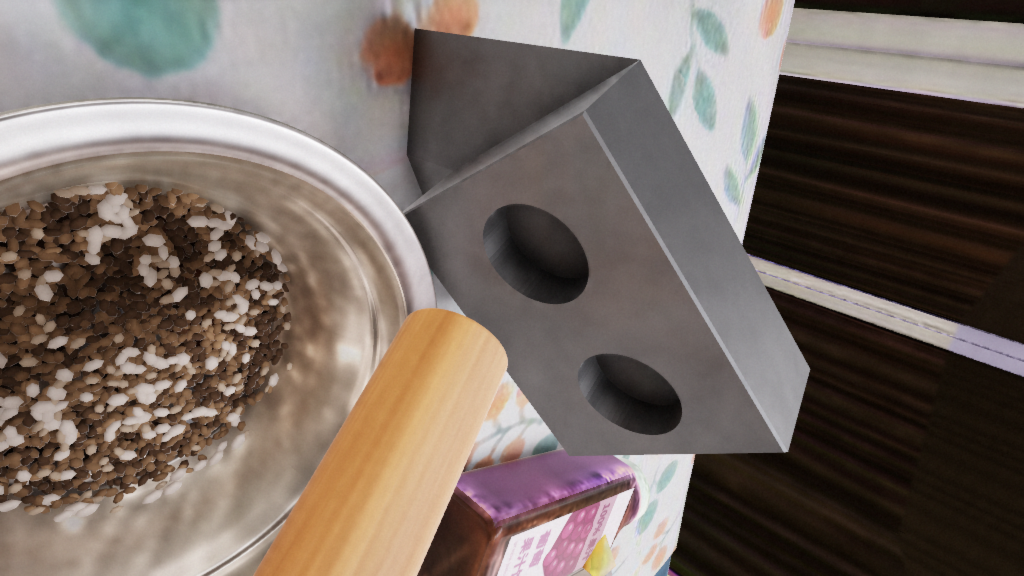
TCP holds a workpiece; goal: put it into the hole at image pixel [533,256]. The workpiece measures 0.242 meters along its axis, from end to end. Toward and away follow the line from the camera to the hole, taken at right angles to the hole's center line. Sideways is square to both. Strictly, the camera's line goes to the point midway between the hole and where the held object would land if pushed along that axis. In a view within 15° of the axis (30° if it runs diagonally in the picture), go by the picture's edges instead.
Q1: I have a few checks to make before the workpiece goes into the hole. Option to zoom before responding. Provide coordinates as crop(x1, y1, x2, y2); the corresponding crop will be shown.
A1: crop(210, 56, 730, 576)
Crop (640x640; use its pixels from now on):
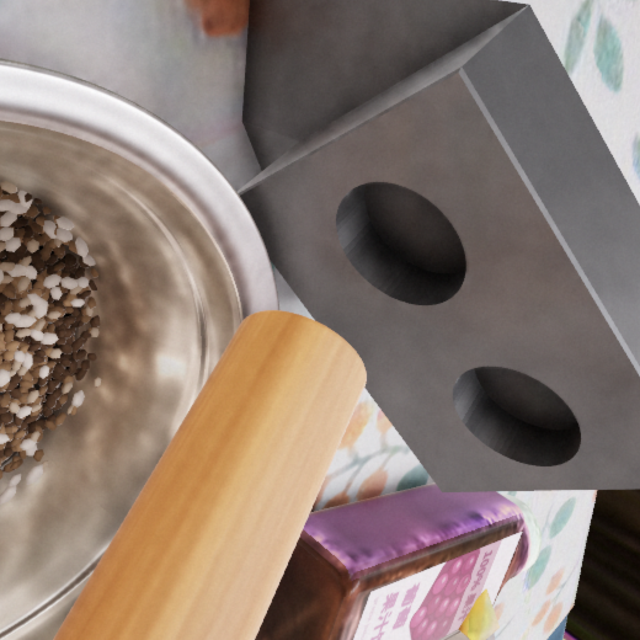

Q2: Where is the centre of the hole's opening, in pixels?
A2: [398, 246]

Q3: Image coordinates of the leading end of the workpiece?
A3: [304, 353]

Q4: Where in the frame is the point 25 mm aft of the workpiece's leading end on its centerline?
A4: [246, 464]

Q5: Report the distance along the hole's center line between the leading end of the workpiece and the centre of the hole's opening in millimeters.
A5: 20 mm

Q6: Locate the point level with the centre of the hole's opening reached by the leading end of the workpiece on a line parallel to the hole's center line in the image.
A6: [357, 292]

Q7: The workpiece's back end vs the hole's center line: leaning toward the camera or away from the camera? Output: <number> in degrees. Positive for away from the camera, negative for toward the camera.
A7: 1.4

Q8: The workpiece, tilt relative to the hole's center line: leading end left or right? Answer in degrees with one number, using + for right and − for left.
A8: -12.2

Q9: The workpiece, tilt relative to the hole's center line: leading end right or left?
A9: left

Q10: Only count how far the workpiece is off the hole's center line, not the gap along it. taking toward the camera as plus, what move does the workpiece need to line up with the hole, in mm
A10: +19 mm
